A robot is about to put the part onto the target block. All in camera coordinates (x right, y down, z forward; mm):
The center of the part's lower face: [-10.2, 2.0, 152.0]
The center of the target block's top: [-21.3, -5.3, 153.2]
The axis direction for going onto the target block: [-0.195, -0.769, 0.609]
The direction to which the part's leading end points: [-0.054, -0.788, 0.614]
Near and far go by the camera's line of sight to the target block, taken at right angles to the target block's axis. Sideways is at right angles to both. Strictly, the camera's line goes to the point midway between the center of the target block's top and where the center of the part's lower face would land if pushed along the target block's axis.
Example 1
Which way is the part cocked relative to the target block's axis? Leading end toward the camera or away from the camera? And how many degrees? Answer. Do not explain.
0°
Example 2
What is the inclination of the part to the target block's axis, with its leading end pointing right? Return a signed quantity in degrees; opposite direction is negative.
8
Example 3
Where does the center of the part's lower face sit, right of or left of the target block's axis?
right
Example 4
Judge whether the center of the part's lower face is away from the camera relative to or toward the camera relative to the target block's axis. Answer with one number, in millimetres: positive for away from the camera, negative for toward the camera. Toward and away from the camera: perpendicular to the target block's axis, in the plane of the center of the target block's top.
4
